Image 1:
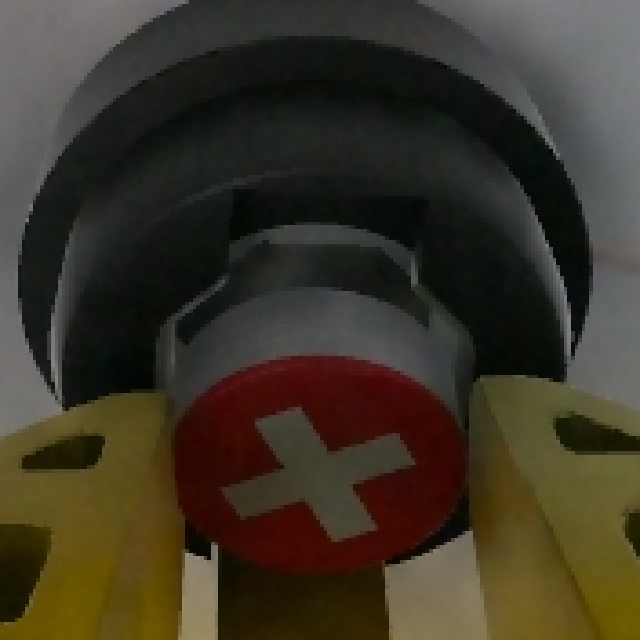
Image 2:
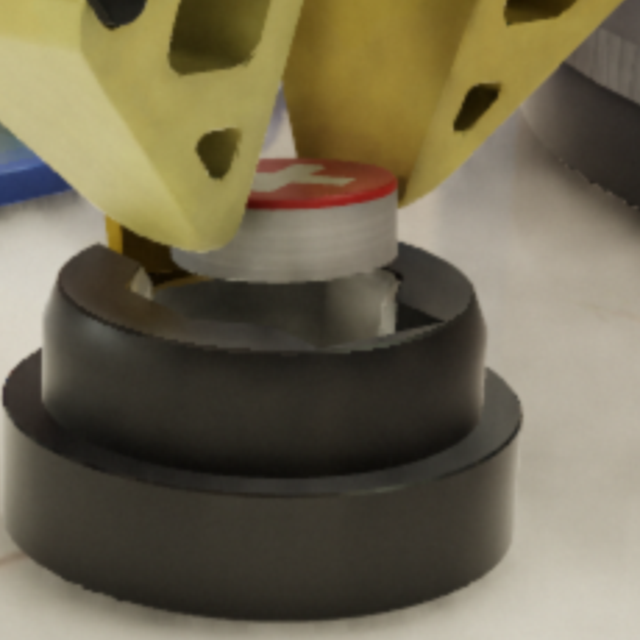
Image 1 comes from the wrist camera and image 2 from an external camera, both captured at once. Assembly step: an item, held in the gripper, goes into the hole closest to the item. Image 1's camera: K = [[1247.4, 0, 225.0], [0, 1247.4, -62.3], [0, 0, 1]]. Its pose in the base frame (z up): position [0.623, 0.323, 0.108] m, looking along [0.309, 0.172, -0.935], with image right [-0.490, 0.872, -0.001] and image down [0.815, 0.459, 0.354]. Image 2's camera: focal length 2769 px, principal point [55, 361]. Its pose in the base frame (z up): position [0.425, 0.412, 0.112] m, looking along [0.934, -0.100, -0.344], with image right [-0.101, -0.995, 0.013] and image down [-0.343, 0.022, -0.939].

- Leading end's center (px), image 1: [312, 391]
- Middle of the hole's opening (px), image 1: [314, 370]
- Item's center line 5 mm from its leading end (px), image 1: [315, 443]
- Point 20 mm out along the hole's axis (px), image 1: [333, 575]
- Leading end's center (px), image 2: [284, 258]
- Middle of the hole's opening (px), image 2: [277, 286]
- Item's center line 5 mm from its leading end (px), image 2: [283, 207]
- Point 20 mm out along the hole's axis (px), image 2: [286, 88]
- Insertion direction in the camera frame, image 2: [-0.01, 0.94, 0.34]
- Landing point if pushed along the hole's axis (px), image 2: [282, 286]
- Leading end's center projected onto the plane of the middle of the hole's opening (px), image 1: [310, 365]

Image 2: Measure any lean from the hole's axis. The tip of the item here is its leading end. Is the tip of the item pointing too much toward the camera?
Yes

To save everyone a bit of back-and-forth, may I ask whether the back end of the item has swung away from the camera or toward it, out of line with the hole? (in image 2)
Away

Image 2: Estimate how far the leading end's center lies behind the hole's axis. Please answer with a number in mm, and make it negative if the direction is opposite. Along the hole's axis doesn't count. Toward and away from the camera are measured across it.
-0.1

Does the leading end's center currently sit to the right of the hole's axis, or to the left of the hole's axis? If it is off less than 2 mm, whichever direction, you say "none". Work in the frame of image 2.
none

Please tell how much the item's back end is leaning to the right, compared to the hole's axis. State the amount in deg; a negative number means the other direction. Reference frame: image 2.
-3

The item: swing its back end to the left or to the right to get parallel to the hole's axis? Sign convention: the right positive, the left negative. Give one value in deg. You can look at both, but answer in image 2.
3

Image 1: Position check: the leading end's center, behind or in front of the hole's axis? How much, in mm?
0.5 mm in front
